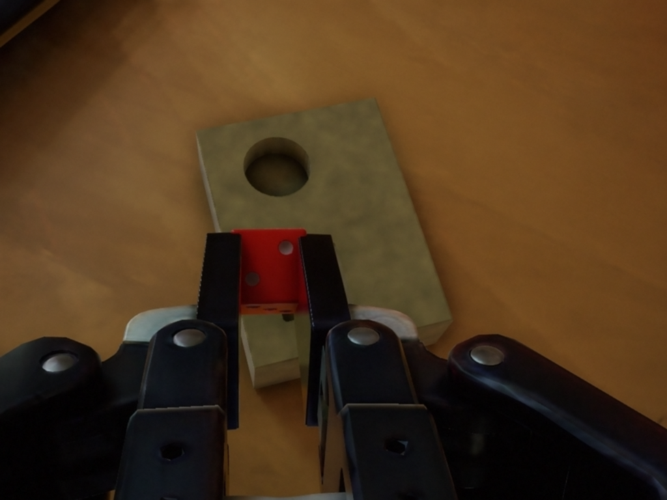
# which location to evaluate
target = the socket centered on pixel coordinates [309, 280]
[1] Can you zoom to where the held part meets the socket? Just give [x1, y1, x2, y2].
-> [150, 190, 440, 480]
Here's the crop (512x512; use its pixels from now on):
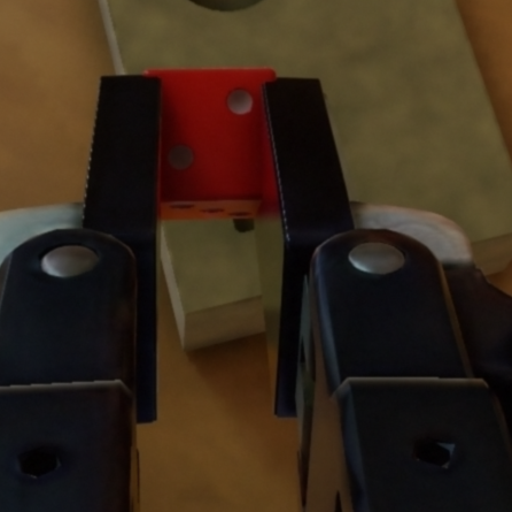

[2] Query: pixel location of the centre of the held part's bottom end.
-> (209,158)

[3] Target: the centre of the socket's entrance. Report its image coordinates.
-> (282,160)

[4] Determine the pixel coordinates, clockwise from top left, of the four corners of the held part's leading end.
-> (146,99), (269,97), (273,218), (147,221)

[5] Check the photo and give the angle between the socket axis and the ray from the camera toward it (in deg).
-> 21 deg

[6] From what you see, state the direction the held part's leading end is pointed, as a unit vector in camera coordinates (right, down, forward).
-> [-0.09, 0.23, 0.97]

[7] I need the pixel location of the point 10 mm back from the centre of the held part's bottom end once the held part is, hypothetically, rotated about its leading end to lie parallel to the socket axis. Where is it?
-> (211,128)

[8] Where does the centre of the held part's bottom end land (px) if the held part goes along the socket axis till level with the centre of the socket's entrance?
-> (204,234)

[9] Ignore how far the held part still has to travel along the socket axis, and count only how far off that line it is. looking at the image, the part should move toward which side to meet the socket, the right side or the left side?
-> the right side

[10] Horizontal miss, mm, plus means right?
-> -9.9 mm

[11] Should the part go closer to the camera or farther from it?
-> Farther

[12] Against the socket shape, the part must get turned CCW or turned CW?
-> CCW

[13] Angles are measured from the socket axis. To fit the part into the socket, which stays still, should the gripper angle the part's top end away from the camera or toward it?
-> Angle the top end 10 degrees away from the camera.

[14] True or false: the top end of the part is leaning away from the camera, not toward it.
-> False

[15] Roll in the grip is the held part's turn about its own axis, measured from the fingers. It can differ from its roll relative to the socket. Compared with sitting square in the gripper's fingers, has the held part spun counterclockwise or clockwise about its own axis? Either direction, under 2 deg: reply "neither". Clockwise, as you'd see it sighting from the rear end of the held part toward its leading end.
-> neither
